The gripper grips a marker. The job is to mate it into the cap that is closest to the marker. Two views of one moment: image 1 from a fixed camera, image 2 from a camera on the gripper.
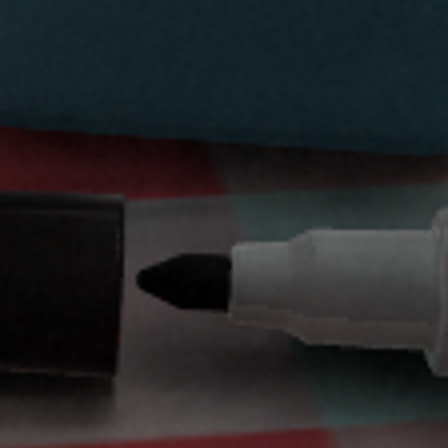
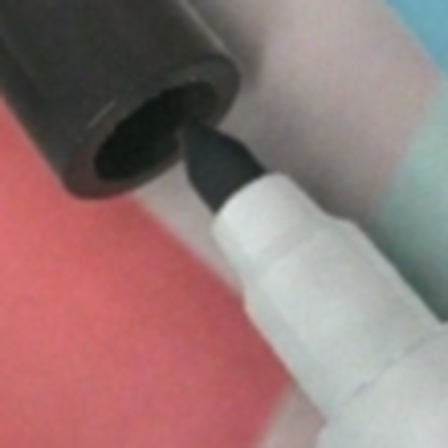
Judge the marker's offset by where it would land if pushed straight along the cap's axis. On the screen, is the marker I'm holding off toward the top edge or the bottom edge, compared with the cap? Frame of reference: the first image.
top
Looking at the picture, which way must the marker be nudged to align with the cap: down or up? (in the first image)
Down
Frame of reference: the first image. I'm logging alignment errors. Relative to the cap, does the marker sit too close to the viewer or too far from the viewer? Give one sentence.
It sits too far from the viewer.
